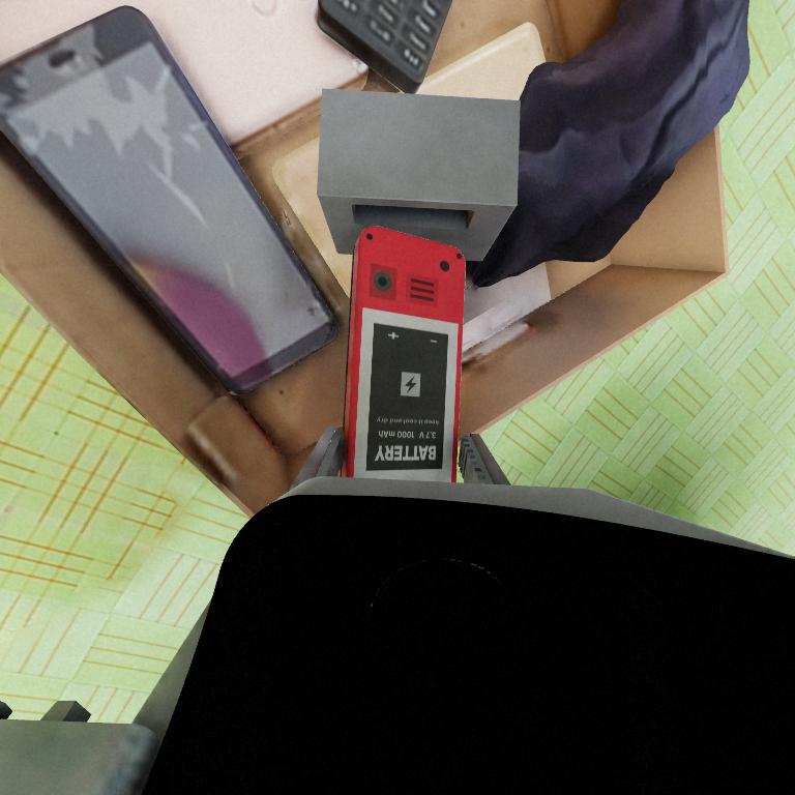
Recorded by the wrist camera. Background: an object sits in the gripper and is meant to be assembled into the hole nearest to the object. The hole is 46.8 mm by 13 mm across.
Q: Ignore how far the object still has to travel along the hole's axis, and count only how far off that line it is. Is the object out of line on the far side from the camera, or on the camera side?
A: On the far side from the camera, 4.2 mm.
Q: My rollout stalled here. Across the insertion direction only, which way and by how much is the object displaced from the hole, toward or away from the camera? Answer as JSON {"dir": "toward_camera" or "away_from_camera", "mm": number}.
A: {"dir": "away_from_camera", "mm": 4.2}
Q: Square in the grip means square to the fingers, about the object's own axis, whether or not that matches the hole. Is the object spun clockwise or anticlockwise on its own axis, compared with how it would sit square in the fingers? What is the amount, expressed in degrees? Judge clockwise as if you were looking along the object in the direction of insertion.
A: Clockwise, 21 degrees
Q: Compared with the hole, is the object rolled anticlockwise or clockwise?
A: Clockwise
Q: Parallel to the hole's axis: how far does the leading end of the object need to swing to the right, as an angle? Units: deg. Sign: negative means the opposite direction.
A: -1
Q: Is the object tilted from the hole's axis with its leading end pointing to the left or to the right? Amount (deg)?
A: Right, 1 degree
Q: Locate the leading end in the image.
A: [411, 242]
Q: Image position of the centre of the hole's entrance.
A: [412, 217]
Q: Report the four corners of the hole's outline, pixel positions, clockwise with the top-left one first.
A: [351, 204], [475, 210], [467, 229], [355, 223]
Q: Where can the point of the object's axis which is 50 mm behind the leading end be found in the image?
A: [405, 364]
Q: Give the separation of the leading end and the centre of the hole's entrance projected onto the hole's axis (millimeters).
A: 7.8 mm
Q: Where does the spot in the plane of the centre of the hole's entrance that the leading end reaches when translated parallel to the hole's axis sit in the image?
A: [412, 223]
